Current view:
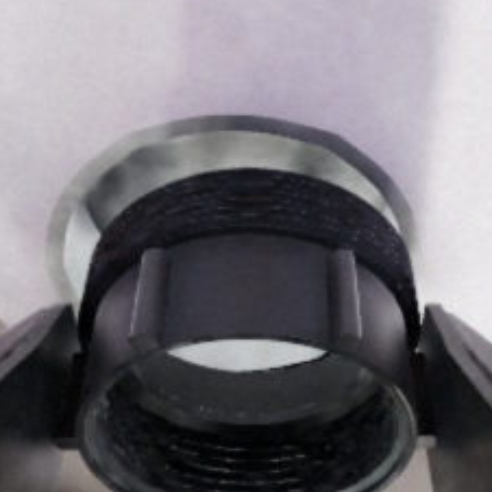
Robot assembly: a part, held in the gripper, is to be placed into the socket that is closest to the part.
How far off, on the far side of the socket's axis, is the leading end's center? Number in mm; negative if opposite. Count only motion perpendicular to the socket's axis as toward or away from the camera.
4.3
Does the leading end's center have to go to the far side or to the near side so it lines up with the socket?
Near side
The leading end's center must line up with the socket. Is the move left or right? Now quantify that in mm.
Left, 3.4 mm
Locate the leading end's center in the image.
(254, 285)
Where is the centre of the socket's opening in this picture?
(235, 265)
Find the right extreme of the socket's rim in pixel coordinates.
(403, 266)
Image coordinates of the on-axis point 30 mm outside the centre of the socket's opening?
(231, 409)
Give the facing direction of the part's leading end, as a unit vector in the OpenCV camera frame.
[-0.02, -0.65, 0.76]
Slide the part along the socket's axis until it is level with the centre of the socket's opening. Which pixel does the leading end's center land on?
(254, 282)
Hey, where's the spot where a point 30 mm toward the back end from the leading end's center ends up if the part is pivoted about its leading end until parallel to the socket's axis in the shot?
(253, 430)
